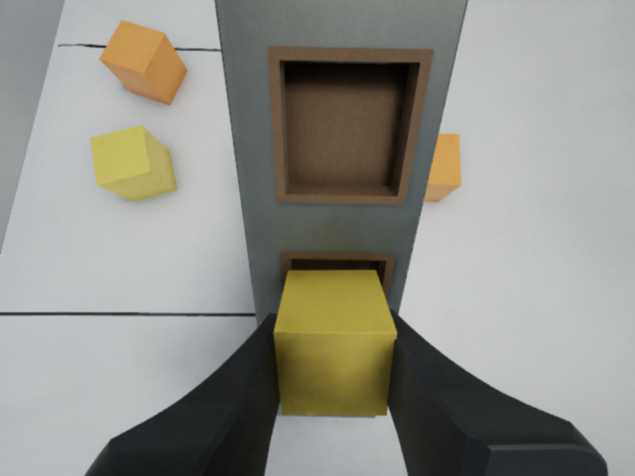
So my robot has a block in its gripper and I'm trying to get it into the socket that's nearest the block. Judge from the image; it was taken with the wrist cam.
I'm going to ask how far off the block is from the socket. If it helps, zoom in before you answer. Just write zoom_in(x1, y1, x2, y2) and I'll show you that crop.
zoom_in(240, 210, 440, 410)
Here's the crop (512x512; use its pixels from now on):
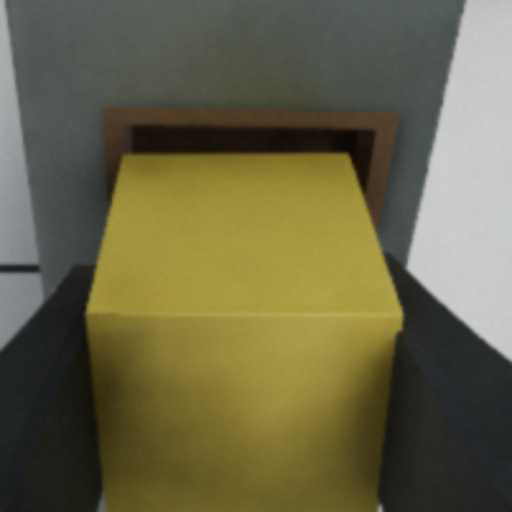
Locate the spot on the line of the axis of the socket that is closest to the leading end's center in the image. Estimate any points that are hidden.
(244, 237)
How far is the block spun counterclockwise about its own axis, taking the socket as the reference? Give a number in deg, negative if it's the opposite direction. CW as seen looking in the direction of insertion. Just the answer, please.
2
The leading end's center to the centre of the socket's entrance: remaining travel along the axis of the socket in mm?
3.7 mm
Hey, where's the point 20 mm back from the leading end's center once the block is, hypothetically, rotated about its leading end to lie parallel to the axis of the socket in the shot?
(238, 333)
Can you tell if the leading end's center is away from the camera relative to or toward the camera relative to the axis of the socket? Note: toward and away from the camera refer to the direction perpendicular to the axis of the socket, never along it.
Away
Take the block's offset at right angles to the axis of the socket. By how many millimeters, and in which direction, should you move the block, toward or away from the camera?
2.1 mm toward the camera
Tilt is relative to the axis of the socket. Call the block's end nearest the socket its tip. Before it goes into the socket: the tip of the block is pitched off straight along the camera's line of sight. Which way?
Away from the lens
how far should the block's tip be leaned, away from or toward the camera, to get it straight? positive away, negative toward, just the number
-6°
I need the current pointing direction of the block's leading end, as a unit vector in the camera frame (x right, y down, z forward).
[0.02, -0.40, 0.92]
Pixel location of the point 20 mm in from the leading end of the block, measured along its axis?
(237, 323)
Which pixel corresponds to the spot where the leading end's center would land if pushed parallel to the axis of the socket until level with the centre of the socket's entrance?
(234, 232)
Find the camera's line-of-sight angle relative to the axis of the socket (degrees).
42
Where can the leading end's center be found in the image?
(234, 246)
